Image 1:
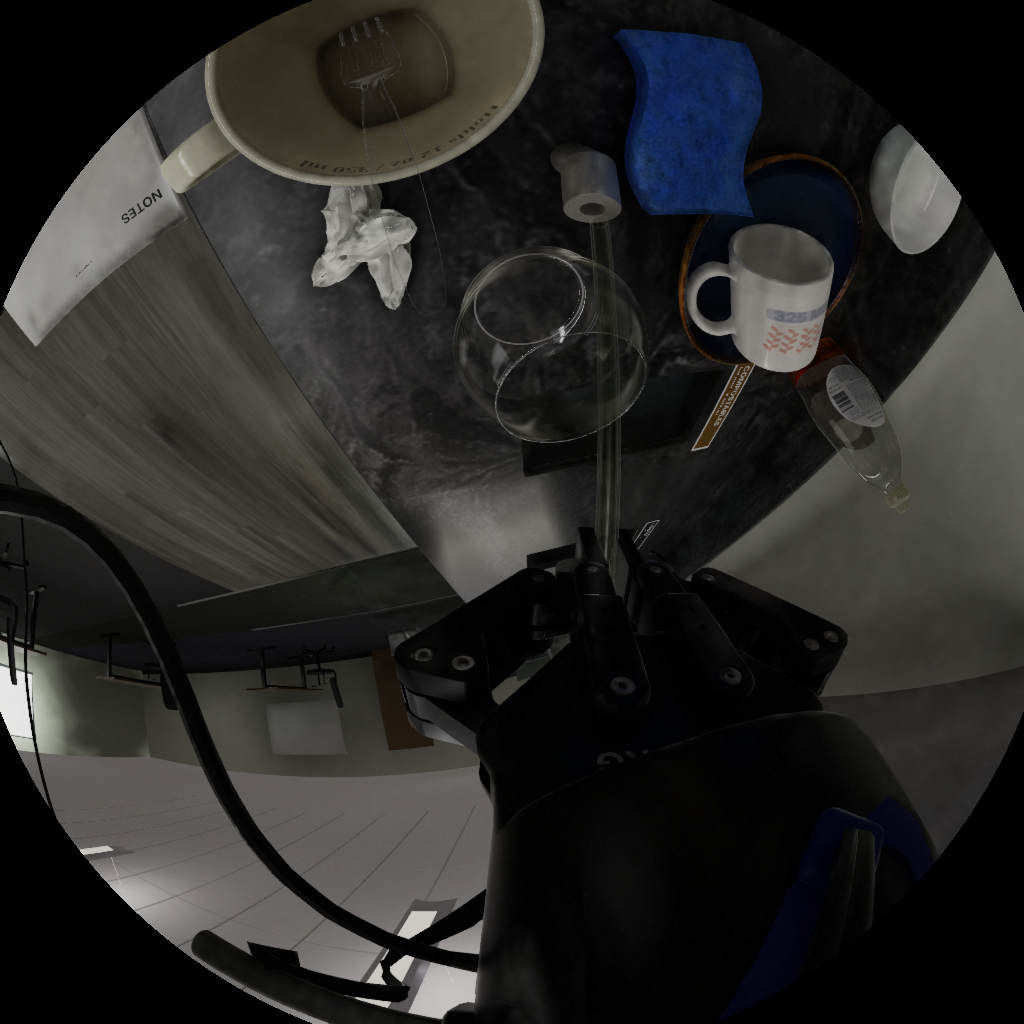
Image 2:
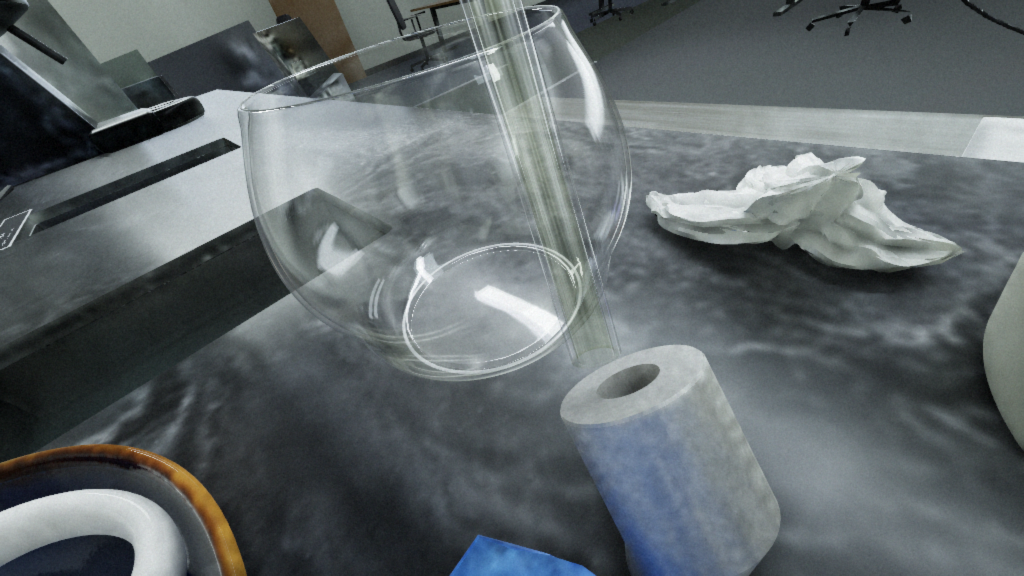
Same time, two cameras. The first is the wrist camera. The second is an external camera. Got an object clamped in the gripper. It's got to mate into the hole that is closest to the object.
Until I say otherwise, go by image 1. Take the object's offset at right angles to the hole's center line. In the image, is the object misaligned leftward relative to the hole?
No

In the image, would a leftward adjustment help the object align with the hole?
Yes

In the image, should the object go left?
Yes

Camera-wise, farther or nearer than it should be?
Farther

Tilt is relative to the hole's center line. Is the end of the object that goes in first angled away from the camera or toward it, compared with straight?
away
